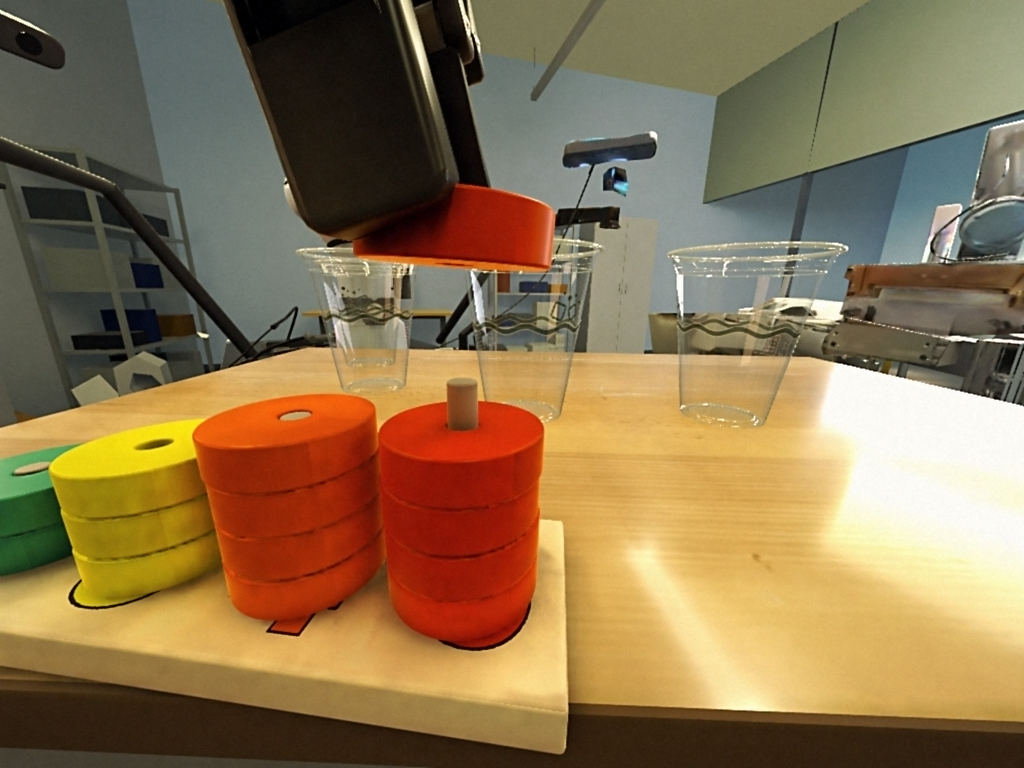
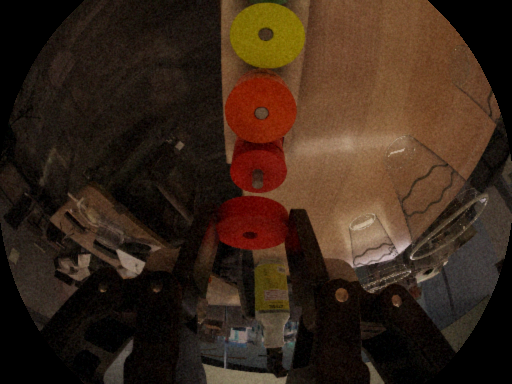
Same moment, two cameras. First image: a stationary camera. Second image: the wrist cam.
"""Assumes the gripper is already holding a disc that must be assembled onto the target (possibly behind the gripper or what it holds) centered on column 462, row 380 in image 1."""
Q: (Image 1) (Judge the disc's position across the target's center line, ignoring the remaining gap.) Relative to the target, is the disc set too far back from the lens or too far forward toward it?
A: Too far forward toward the lens, 3 mm.

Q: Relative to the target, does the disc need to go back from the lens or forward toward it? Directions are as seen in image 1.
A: Back from the lens, 3 mm.

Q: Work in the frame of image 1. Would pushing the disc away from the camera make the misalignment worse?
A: No

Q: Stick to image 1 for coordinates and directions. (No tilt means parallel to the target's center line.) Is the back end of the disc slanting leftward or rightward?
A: It slants rightward.

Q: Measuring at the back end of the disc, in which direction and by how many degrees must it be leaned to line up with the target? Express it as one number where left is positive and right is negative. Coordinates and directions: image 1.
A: +2.5°

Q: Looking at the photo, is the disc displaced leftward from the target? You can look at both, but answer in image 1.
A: Yes

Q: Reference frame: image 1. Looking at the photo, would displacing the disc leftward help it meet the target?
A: No
